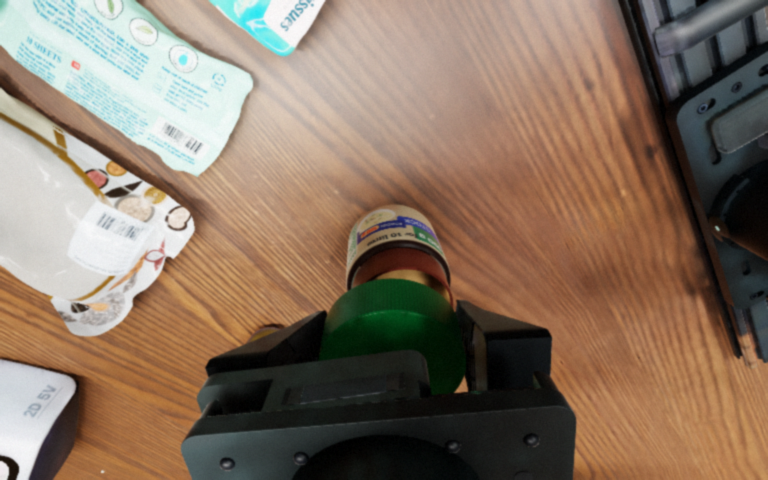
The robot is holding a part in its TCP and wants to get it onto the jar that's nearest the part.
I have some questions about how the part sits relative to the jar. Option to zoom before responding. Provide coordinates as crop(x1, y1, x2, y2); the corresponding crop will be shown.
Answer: crop(250, 210, 460, 420)
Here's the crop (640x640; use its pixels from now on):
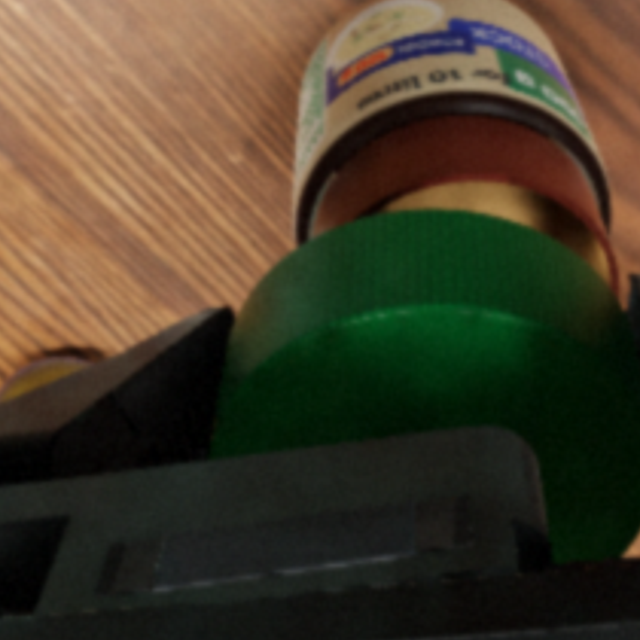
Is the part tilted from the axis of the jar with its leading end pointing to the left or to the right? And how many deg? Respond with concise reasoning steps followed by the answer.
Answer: Leading end at [431, 378]
10 mm back along its center line: [432, 421]
If it were straight, that would be at [436, 422]
The difference has a component of 4.1 px to the left
At about 6.33 px/mm, that's 4.1 / 6.33 = 0.6 mm
Its rear end leans asin(0.6 / 10) = 3° that way, so its leading end points to the right
Answer: 3° right
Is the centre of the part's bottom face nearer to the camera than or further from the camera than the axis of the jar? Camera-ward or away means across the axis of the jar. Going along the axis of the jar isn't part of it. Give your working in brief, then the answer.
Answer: Leading end at [431, 378], jar at [467, 302]
Gap along the axis ≈ 29.4 mm
Pushed straight on, it lands at [417, 268]
Its miss has a component of 40.8 px nearer to the camera
Scale that way ≈ 4.16 px/mm
Offset = 40.8 / 4.16 = 9.8 mm
Answer: Nearer
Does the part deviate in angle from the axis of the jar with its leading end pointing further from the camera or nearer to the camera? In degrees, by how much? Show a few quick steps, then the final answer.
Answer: If it were straight, the part would be seen about 43° from end-on
It's seen about 42° from end-on
Its rear end leans 43 - 42 = 1° nearer to the camera, so its leading end points further from the camera
Answer: 1° further
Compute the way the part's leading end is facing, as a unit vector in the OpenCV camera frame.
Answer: [0.00, -0.48, 0.88]
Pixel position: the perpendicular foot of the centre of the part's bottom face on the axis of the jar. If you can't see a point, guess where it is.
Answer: [486, 413]
